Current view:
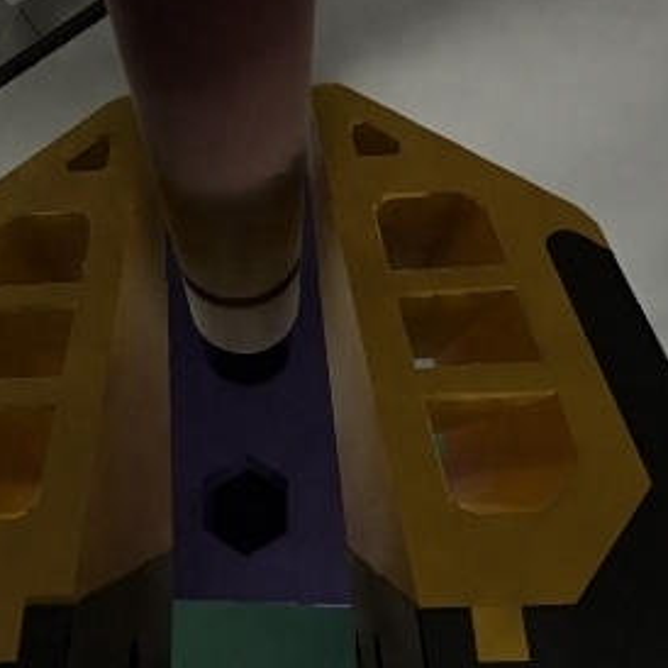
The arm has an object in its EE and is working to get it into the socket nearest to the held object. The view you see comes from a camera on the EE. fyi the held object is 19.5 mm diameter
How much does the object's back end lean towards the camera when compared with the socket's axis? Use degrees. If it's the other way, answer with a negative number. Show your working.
Leading end at [244, 304]
50 mm back along its center line: [228, 150]
If it were straight, that would be at [233, 173]
The difference has a component of 24.0 px further from the camera
At about 7.05 px/mm, that's 24.0 / 7.05 = 3.4 mm
Its back end leans asin(3.4 / 50) = 4° that way, so its leading end points nearer to the camera
=> -4
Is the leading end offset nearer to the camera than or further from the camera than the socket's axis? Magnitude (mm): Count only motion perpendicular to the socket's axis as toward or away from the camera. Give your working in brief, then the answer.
Leading end at [244, 304], socket at [246, 339]
Gap along the axis ≈ 31.6 mm
Pushed straight in, it lands at [248, 349]
Its miss has a component of 10.0 px nearer to the camera
Scale that way ≈ 4.34 px/mm
Offset = 10.0 / 4.34 = 2.3 mm
=> 2.3 mm nearer
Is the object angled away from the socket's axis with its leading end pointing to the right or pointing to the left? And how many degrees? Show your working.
Leading end at [244, 304]
50 mm back along its center line: [228, 150]
If it were straight, that would be at [233, 173]
The difference has a component of 3.5 px to the left
At about 8.08 px/mm, that's 3.5 / 8.08 = 0.4 mm
Its back end leans asin(0.4 / 50) = 0° that way
=> 0°
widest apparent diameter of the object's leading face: 106 px
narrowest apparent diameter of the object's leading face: 98 px
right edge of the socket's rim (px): [292, 336]
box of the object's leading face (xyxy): [191, 257, 297, 355]
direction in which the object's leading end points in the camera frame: [0.09, 0.46, 0.88]
